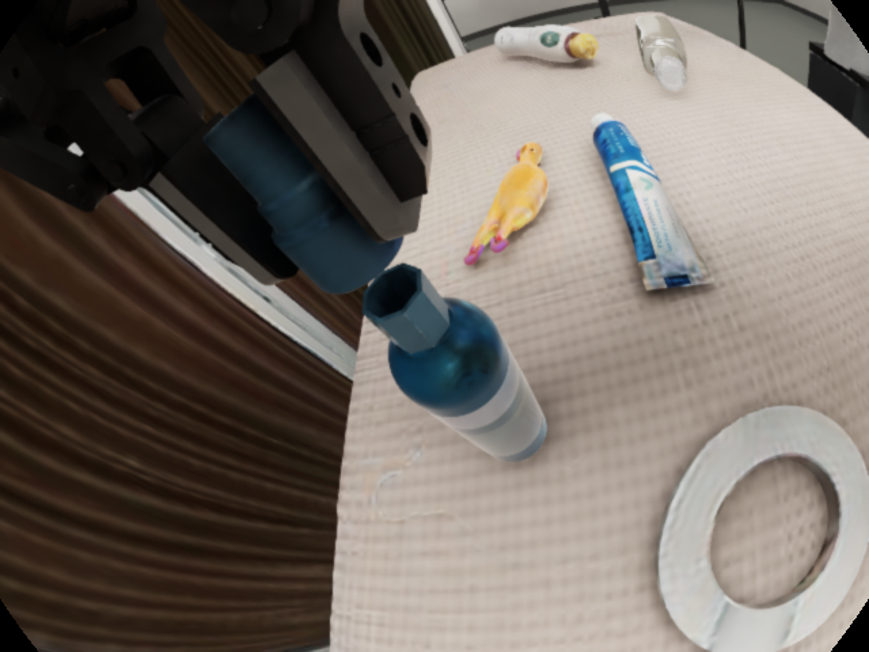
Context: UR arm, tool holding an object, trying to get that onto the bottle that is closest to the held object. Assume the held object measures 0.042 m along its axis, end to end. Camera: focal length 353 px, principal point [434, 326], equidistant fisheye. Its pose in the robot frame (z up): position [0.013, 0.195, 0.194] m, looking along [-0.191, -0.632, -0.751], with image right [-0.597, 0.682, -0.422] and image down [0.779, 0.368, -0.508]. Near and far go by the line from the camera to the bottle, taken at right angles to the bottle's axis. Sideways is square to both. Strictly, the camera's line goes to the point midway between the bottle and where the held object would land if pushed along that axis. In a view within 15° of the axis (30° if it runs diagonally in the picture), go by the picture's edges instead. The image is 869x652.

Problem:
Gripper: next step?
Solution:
Move the object 1.5 mm away from the camera. Then slide it straight on.
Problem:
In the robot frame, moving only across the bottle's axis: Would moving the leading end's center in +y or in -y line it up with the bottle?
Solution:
-y
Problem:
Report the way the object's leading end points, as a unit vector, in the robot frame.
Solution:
[0.01, 0.03, -1.00]
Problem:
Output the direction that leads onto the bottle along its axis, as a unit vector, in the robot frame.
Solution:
[0.00, 0.00, -1.00]
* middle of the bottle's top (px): [390, 291]
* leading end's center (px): [359, 253]
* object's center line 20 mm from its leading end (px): [304, 188]
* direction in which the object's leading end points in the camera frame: [0.43, 0.53, 0.73]
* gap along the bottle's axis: 15.9 mm
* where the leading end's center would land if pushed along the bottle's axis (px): [394, 293]
